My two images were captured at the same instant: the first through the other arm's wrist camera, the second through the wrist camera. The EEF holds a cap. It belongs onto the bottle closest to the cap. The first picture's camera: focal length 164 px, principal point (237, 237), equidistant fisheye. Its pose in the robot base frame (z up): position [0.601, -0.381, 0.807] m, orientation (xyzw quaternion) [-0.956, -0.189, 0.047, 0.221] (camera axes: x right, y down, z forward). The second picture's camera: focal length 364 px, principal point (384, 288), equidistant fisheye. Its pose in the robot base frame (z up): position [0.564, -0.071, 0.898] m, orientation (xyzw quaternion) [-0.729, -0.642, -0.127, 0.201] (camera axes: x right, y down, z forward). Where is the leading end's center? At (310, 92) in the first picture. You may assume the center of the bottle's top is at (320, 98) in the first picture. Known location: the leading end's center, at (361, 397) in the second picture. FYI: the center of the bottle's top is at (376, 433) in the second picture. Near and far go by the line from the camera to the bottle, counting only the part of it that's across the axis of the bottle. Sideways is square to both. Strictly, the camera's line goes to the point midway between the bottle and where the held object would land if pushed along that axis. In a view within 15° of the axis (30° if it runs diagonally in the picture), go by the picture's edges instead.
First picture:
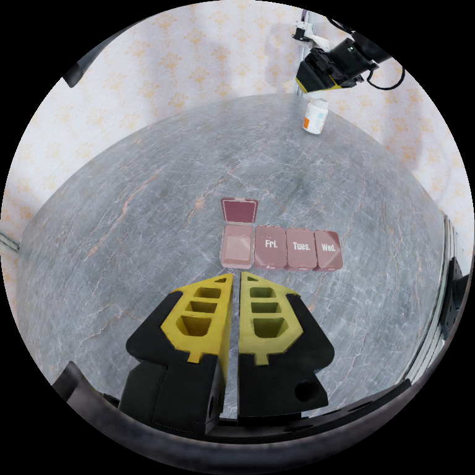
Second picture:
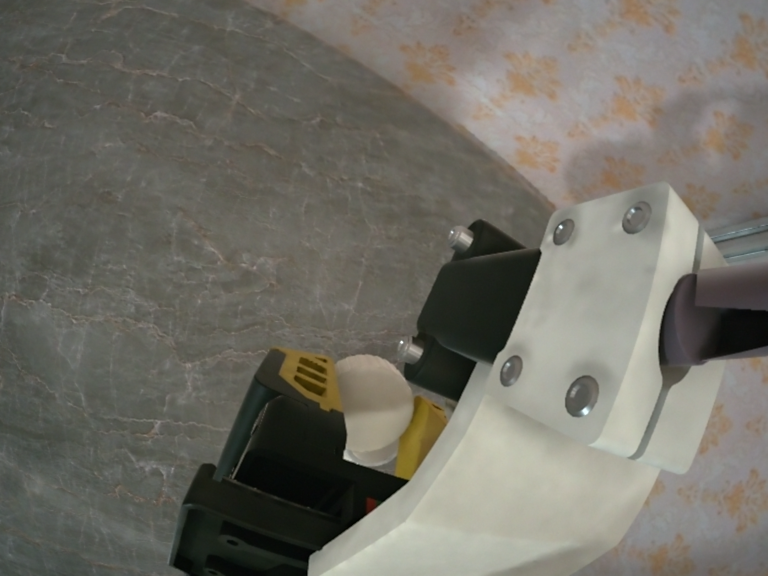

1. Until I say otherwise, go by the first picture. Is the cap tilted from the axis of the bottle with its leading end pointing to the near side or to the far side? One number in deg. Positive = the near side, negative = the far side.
-16

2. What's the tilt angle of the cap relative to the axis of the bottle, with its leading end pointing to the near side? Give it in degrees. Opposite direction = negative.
-16

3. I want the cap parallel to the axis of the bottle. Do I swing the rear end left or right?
left

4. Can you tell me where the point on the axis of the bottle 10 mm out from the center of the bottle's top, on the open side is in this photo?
(321, 94)

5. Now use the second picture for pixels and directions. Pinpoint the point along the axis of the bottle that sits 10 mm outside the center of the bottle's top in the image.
(386, 438)

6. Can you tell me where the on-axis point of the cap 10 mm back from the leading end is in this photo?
(365, 406)

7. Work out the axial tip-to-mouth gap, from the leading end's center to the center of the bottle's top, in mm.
9 mm

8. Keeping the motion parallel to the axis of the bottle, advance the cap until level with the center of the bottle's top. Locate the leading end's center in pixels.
(354, 394)

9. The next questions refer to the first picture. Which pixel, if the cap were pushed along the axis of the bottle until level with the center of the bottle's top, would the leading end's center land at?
(309, 96)

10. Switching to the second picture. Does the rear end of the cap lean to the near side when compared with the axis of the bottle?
yes

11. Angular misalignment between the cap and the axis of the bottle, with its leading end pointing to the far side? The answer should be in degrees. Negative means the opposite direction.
5
